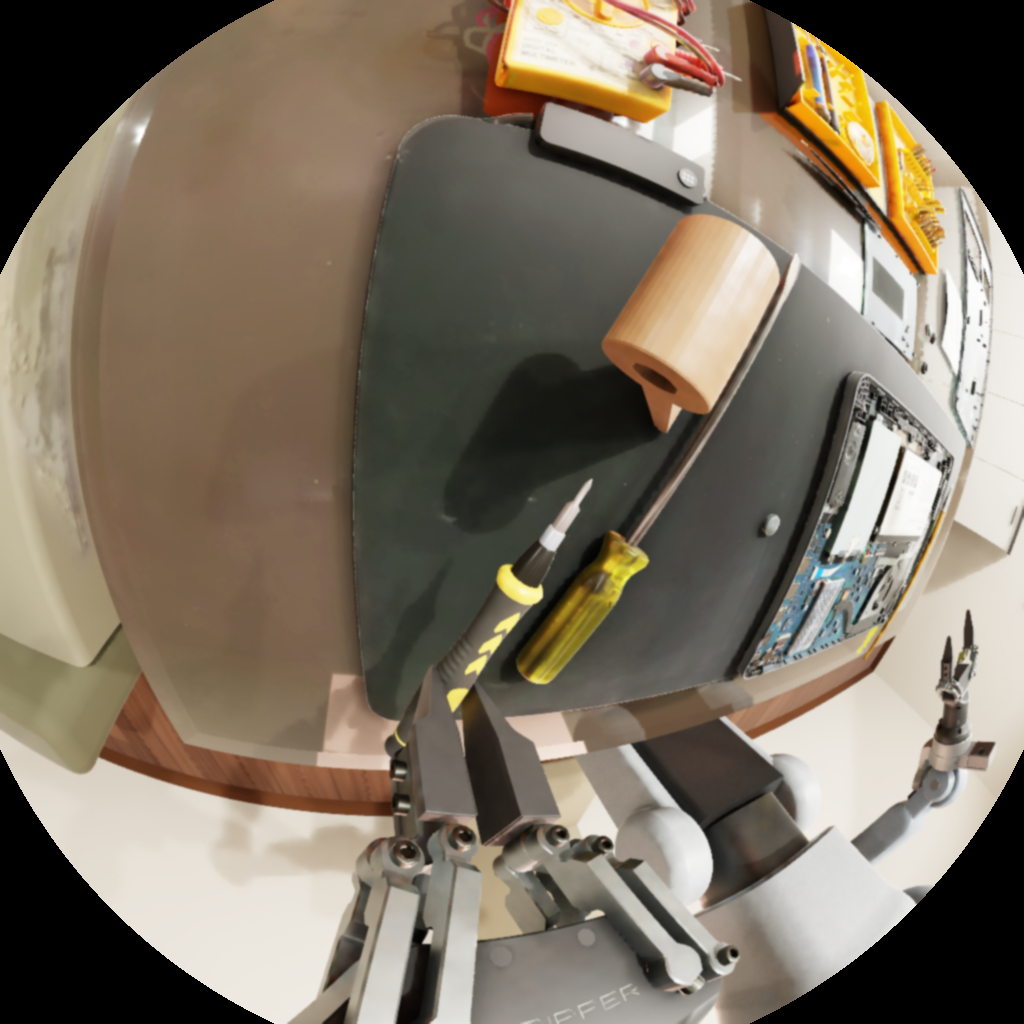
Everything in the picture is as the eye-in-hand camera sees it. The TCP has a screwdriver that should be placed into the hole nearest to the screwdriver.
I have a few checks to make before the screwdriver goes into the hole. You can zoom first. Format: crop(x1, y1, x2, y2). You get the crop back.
crop(480, 360, 730, 610)
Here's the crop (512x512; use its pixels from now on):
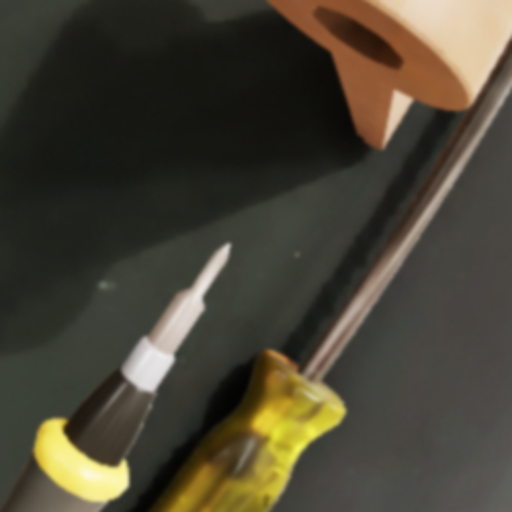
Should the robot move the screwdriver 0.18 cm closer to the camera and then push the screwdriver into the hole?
Yes. It's already straight, so go ahead.
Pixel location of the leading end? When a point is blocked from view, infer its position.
(229, 243)
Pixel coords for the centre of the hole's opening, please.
(358, 38)
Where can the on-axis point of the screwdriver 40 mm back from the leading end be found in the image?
(67, 479)
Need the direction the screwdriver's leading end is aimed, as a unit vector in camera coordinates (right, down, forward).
[0.52, -0.81, -0.26]
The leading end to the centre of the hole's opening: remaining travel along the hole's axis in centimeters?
3.14 cm
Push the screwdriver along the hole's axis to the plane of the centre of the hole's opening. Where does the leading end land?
(356, 41)
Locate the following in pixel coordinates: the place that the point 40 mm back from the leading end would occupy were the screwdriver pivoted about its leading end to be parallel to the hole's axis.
(68, 484)
